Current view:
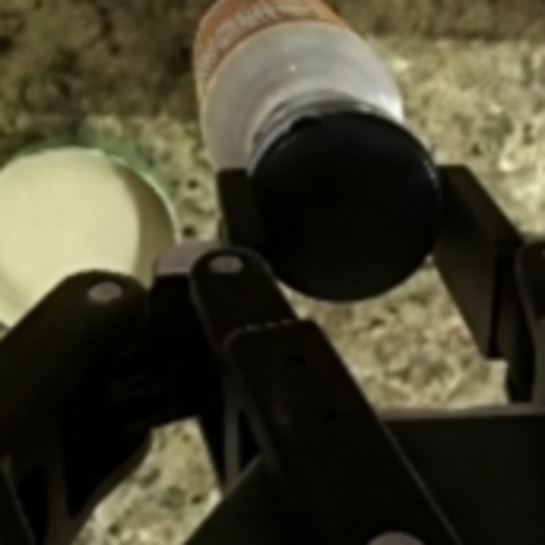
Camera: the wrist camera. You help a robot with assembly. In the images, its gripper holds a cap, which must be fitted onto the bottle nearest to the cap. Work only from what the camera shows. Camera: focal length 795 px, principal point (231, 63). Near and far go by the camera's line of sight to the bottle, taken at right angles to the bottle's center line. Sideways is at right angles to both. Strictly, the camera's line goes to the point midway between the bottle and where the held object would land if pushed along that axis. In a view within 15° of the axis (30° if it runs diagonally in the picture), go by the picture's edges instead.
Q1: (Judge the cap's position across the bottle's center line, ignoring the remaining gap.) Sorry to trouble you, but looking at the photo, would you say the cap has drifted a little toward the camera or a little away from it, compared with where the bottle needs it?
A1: away
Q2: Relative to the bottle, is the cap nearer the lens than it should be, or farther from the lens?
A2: Farther
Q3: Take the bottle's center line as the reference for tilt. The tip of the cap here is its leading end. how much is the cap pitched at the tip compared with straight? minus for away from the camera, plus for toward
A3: -4.4°
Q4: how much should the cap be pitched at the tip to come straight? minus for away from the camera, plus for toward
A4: +4.4°
